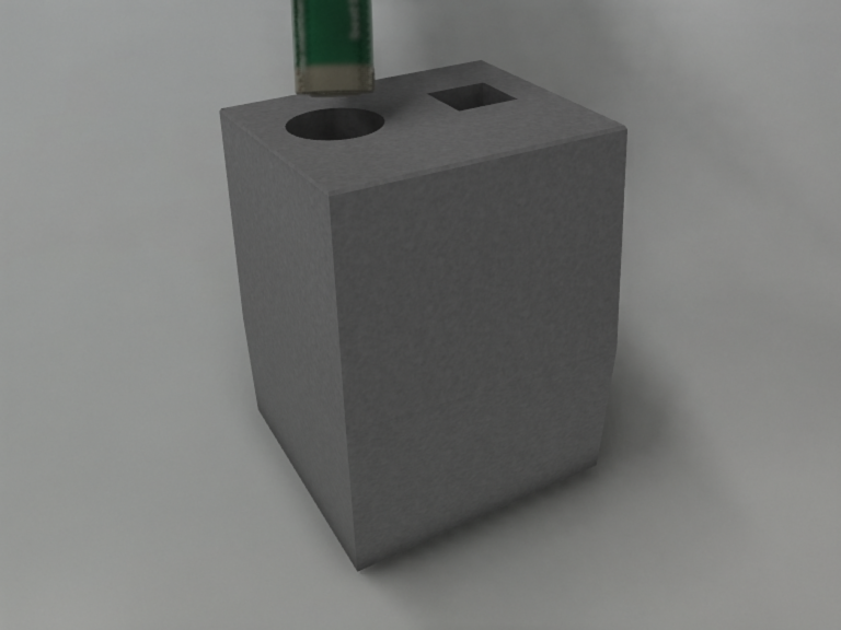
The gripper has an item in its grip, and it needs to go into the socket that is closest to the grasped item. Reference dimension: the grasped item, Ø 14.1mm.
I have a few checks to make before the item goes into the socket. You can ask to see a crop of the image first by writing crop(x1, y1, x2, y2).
crop(240, 0, 460, 220)
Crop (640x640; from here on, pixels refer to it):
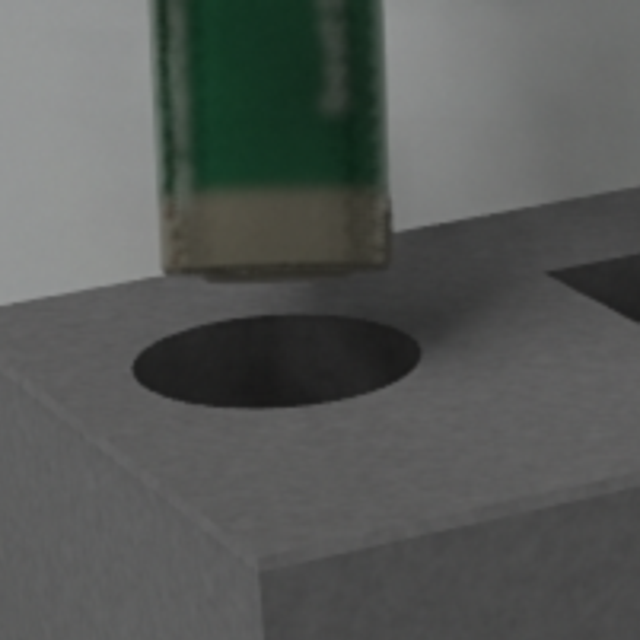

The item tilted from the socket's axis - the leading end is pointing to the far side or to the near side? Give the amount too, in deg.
Near side, 19 degrees

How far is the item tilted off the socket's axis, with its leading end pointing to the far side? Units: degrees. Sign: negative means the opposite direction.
-19

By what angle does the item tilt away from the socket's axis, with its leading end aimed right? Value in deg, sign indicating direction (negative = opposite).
-1

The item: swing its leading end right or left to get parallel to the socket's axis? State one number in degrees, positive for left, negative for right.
-1

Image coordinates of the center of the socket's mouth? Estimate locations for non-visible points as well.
[277, 359]

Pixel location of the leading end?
[278, 280]

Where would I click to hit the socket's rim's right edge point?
[422, 351]

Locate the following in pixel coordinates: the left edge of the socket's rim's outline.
[131, 368]

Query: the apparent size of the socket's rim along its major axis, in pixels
289 px

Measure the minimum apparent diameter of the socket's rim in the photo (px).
94 px

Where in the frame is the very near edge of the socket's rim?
[280, 408]

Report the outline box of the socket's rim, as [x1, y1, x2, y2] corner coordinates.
[132, 313, 420, 409]

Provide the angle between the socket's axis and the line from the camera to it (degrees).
71 degrees

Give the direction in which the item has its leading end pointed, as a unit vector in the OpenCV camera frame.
[0.03, 0.99, 0.14]

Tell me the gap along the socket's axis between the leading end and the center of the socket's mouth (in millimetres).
5.0 mm

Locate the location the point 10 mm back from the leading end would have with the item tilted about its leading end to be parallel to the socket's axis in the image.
[267, 116]

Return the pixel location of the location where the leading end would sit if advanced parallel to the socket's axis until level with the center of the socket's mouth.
[283, 360]
